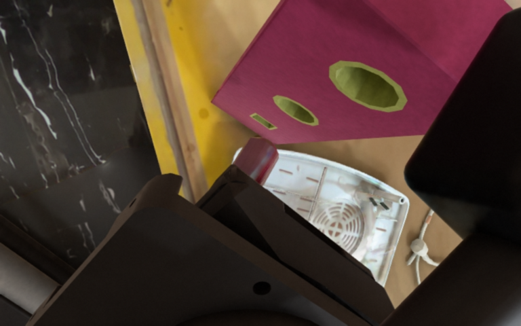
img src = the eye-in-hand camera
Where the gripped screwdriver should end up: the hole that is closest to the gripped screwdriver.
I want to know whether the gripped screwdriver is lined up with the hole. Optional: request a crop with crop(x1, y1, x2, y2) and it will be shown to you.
crop(220, 50, 350, 180)
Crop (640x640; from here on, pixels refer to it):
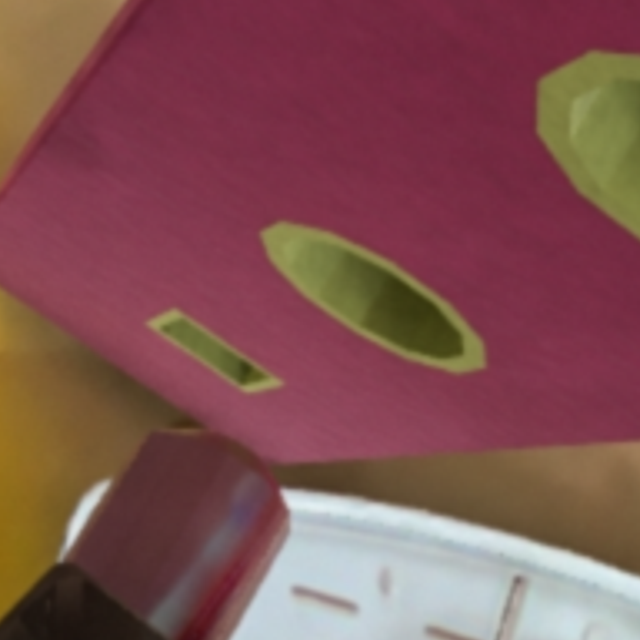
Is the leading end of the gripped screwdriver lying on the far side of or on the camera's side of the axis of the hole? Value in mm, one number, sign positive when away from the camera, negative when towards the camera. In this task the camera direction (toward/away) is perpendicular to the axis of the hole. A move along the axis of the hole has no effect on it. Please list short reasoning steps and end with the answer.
Leading end at (228, 461), hole at (372, 300)
Gap along the axis ≈ 27.2 mm
Pushed straight in, it lands at (345, 268)
Its miss has a component of 13.2 px towards the camera
Scale that way ≈ 2.48 px/mm
Offset = 13.2 / 2.48 = 5.3 mm
Final answer: -5.3
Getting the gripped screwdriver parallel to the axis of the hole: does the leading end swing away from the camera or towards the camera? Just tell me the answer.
Towards
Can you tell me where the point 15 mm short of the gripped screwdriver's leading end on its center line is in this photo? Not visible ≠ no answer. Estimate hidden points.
(167, 563)
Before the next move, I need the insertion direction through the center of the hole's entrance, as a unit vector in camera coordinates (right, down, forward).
[0.52, -0.85, 0.10]
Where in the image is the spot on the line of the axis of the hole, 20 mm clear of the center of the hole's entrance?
(289, 437)
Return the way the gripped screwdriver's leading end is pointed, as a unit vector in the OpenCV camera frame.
[0.47, -0.80, 0.37]
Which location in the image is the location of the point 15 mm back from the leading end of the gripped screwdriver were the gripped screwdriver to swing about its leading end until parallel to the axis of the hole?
(162, 569)
